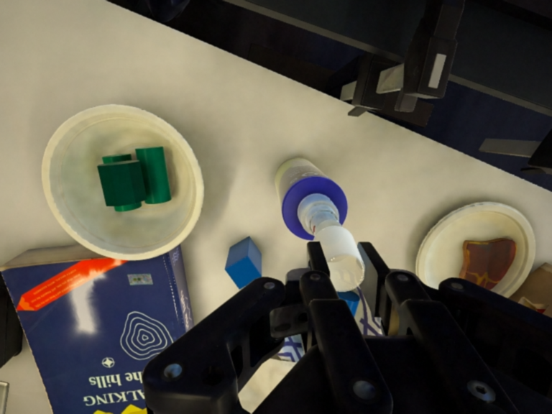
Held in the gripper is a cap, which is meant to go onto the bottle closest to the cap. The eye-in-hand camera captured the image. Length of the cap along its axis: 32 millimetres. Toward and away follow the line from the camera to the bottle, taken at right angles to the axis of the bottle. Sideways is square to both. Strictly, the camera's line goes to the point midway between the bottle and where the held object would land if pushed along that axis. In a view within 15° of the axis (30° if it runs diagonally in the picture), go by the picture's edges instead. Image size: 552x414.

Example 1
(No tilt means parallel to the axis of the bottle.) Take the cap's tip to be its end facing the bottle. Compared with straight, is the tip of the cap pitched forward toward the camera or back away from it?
The tip is pitched forward toward the camera.
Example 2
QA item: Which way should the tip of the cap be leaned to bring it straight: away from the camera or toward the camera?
The tip should be leaned 2° away from the camera.
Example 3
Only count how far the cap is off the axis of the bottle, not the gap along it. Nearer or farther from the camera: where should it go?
nearer
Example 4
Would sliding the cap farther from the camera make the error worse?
Yes
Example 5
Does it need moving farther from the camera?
No.
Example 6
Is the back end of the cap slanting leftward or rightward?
It slants leftward.
